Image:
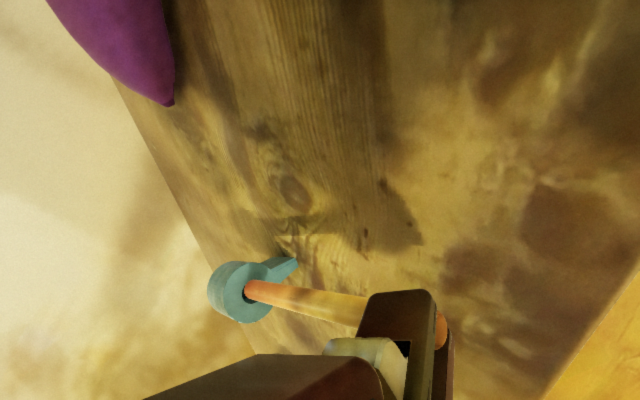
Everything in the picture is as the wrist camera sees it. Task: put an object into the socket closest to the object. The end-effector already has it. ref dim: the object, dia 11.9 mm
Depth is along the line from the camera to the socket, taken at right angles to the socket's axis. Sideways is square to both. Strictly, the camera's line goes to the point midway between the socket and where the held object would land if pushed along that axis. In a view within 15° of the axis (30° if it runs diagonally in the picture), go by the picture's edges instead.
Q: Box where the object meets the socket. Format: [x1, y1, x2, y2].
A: [200, 250, 300, 350]
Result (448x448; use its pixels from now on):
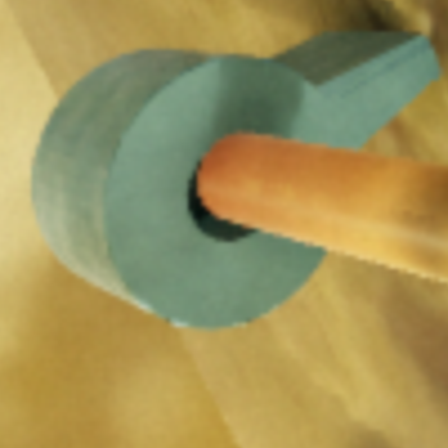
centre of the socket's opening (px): (234, 189)
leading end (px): (230, 174)
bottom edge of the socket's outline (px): (218, 241)
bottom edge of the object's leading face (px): (217, 214)
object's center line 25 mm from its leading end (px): (317, 193)
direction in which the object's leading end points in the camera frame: [-0.63, 0.14, 0.76]
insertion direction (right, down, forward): [-0.61, 0.13, 0.78]
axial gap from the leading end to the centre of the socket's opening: 0.1 mm
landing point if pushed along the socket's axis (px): (230, 174)
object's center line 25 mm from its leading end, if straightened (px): (313, 195)
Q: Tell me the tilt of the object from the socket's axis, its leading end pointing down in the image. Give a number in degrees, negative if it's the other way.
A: 1
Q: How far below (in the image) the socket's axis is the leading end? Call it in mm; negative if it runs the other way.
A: -1.9
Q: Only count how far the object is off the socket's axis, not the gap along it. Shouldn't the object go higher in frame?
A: No
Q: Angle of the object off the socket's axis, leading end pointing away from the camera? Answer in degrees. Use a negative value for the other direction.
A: -1
